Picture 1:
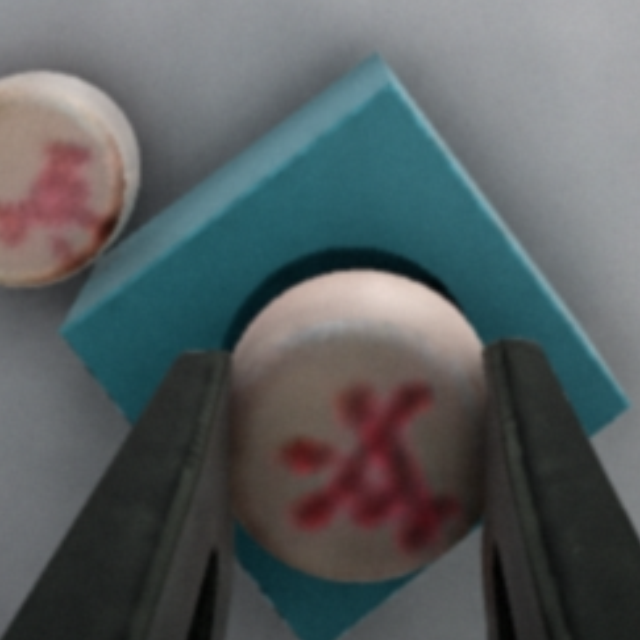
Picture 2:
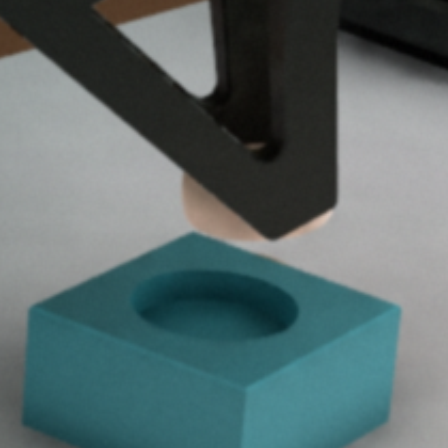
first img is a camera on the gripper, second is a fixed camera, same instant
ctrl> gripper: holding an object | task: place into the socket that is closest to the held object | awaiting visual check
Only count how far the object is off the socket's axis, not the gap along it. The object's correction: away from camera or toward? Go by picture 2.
Toward the camera.

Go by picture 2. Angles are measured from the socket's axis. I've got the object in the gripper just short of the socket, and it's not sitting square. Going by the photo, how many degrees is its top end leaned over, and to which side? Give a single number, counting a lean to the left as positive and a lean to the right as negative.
6°

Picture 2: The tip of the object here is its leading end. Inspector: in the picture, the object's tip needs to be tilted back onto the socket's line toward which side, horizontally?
Left

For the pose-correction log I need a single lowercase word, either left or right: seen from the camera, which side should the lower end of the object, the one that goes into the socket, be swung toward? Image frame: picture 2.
left

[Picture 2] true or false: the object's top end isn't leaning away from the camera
false

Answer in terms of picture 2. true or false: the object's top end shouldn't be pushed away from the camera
true

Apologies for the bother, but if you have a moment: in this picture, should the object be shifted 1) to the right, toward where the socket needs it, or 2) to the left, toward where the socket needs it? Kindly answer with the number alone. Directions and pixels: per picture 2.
2

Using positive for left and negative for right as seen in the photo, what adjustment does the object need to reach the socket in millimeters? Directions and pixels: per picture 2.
+6.4 mm
